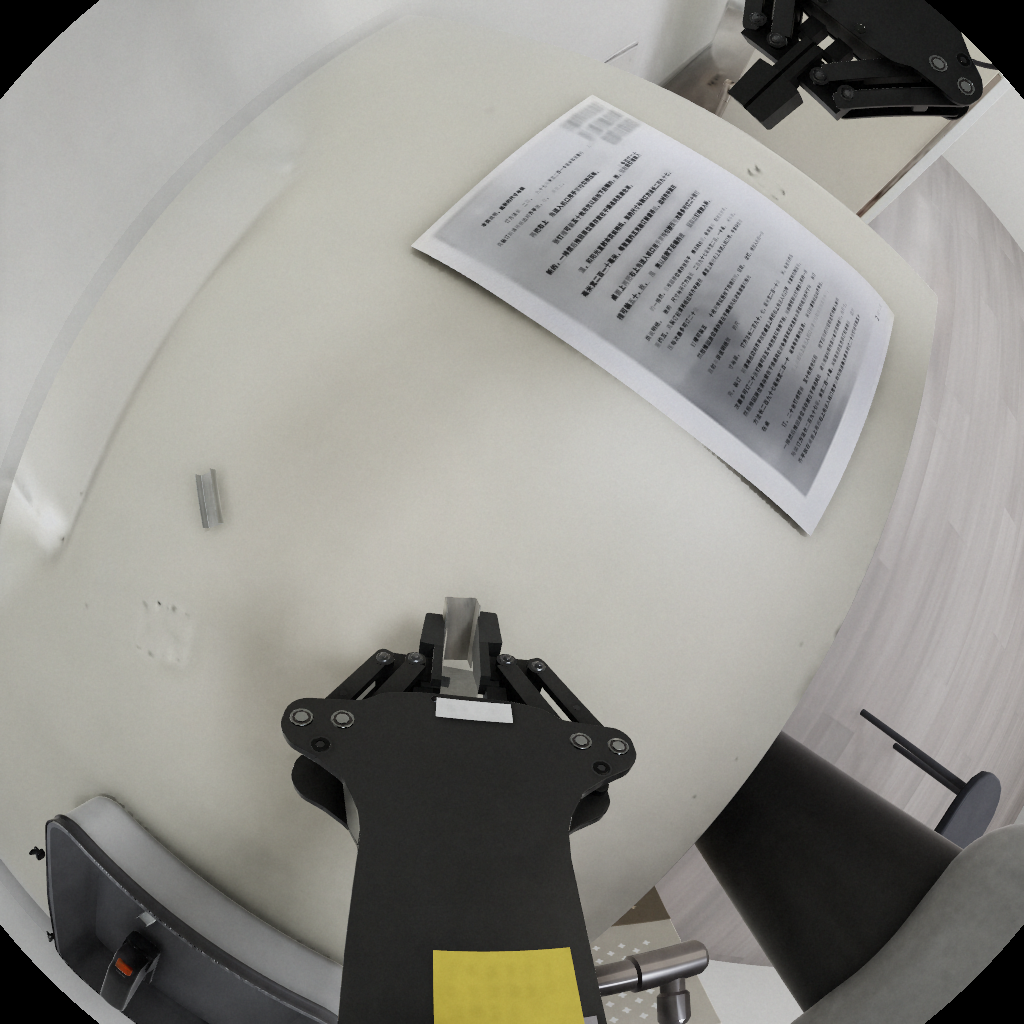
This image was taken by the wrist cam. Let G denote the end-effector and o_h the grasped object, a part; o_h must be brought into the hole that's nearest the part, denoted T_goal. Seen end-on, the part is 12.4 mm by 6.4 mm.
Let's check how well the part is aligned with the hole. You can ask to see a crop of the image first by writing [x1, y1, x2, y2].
[350, 580, 510, 740]
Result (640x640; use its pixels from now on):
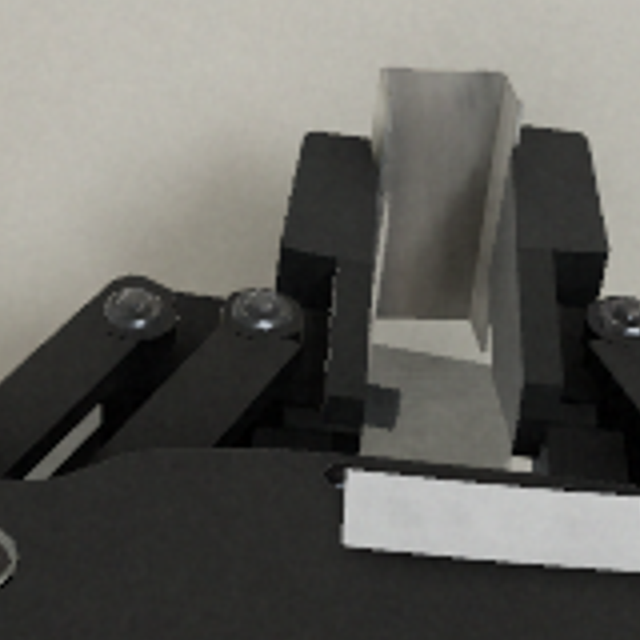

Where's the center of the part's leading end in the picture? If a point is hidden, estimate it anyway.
(417, 335)

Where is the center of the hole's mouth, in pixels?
(333, 398)

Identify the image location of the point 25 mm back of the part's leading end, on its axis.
(447, 110)

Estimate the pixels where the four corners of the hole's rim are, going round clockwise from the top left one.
(276, 365), (404, 390), (393, 431), (260, 404)

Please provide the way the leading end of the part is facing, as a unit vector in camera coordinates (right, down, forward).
[-0.16, 0.96, 0.23]

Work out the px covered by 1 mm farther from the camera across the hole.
5.6

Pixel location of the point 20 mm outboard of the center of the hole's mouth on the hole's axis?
(352, 229)

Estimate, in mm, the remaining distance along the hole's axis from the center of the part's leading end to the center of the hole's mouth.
9.7 mm

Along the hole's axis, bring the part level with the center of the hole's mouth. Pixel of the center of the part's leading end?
(406, 414)

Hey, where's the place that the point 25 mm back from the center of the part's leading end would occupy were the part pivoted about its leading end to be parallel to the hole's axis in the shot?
(447, 108)

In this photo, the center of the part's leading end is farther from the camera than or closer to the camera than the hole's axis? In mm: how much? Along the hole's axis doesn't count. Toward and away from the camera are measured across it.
closer, 1.2 mm

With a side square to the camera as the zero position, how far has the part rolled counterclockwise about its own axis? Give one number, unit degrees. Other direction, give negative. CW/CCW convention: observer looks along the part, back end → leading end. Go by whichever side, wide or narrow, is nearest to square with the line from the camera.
14

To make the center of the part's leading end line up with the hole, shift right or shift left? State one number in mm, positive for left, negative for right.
7.4

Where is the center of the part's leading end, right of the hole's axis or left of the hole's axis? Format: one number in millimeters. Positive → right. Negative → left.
7.4

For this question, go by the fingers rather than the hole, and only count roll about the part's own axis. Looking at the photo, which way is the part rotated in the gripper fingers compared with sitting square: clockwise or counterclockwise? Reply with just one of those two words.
counterclockwise

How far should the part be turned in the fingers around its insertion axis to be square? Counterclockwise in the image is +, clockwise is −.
-11°

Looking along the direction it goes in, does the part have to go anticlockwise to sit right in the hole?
No

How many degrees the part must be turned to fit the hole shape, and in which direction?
19° clockwise
